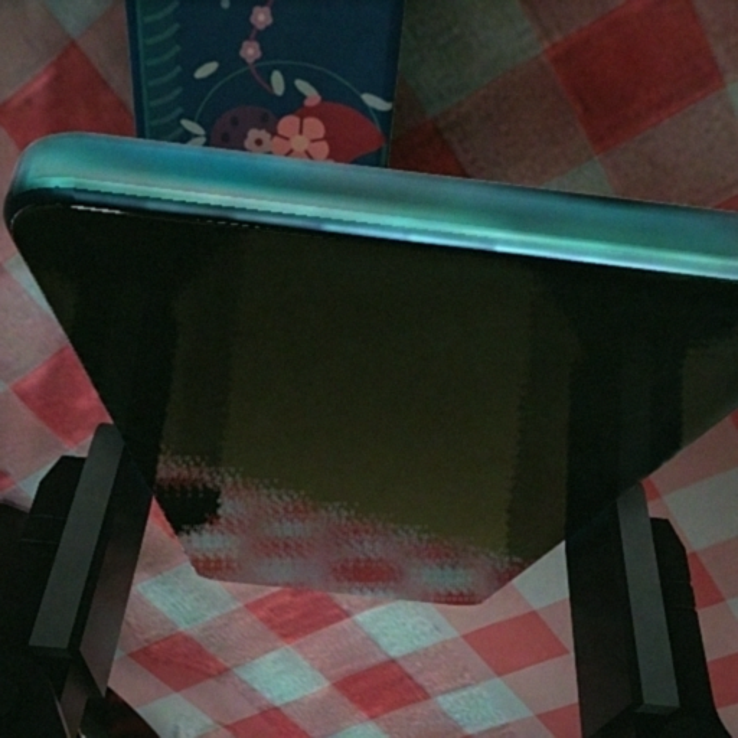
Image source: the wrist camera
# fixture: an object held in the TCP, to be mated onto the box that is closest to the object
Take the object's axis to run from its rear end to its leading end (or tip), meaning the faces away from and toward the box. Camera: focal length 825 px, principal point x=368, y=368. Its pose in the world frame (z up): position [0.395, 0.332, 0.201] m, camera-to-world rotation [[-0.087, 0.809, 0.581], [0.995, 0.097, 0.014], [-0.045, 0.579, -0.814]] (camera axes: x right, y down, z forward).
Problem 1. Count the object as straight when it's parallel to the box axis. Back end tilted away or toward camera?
away

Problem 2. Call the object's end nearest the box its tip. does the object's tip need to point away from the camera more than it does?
yes
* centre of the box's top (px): x=260, y=232

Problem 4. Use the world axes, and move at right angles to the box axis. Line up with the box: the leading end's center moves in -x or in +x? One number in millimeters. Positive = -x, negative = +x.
+16.2

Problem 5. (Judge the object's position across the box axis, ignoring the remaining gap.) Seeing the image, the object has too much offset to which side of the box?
The right

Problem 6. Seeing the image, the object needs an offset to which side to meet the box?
The left

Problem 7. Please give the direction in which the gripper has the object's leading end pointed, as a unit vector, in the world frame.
[-0.48, 0.00, -0.87]

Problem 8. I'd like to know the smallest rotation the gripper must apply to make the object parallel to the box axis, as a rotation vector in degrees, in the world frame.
[0, -29, 0]
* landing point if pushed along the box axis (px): x=378, y=310

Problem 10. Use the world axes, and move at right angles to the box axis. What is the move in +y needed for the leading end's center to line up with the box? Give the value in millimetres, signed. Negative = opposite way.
-26.6
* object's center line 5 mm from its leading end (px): x=365, y=495

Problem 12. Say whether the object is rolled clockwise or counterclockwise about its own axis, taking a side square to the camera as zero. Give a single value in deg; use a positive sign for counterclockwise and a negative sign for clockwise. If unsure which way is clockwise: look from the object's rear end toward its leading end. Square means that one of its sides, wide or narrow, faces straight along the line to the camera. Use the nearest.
-4

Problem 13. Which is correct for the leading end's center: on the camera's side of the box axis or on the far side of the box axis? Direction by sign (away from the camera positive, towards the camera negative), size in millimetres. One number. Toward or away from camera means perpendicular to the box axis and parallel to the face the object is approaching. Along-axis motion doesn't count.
+13.1

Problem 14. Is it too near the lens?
No
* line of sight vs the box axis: 28 degrees

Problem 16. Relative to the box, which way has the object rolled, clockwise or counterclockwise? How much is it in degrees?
2 degrees clockwise

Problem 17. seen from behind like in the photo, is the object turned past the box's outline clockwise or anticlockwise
clockwise
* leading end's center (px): x=368, y=467
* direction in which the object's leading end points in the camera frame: [0.08, -0.90, 0.43]

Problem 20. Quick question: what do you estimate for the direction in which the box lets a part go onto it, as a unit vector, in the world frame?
[0.00, 0.00, -1.00]
